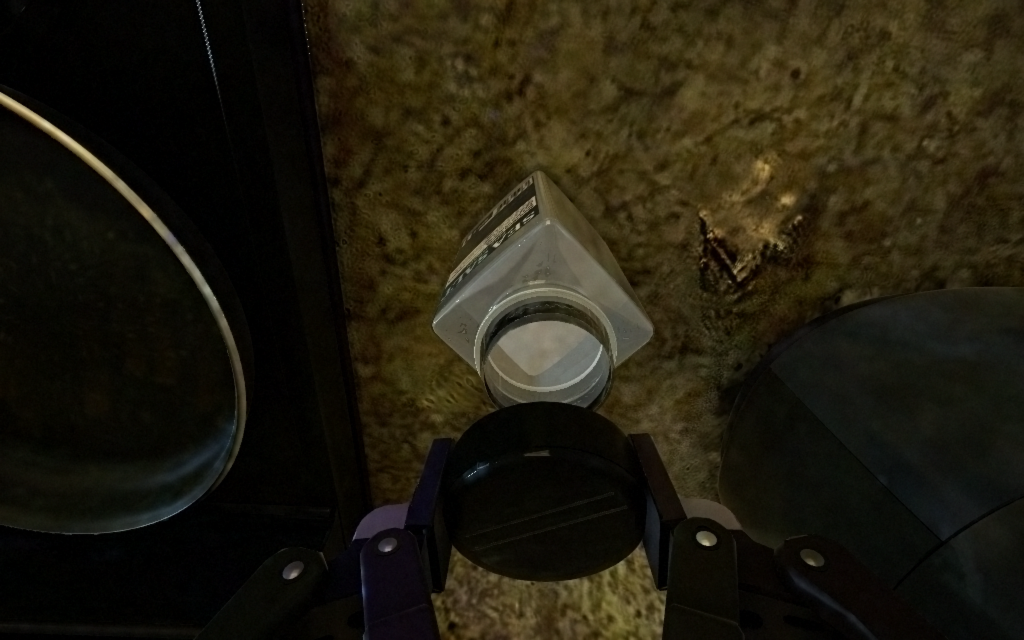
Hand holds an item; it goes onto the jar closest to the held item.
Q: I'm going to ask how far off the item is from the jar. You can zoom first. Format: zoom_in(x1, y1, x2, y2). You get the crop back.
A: zoom_in(380, 240, 770, 630)
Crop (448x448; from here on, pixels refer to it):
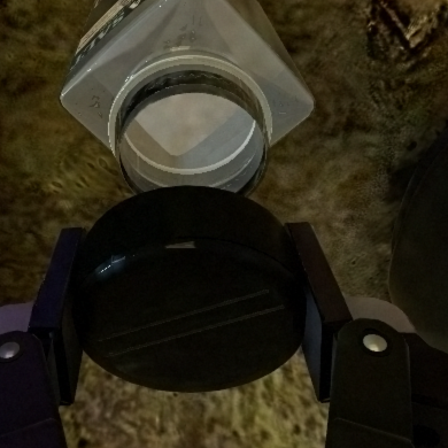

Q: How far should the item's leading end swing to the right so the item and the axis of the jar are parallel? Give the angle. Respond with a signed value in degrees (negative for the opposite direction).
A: -1

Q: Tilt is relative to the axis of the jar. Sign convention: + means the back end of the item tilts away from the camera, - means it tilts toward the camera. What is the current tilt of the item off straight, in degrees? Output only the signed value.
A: +5

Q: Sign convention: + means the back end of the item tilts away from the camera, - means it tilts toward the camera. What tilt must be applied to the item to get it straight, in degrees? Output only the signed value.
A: -5

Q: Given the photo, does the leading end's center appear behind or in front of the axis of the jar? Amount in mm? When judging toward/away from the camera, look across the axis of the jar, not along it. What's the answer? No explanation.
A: 9 mm behind
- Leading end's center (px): (186, 262)
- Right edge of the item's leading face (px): (293, 257)
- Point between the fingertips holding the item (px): (185, 247)
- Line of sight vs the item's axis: 50°
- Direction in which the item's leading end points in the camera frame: [0.02, -0.53, 0.85]
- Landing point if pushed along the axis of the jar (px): (181, 181)
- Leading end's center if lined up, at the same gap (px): (199, 236)
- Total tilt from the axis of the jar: 6°
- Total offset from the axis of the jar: 9 mm
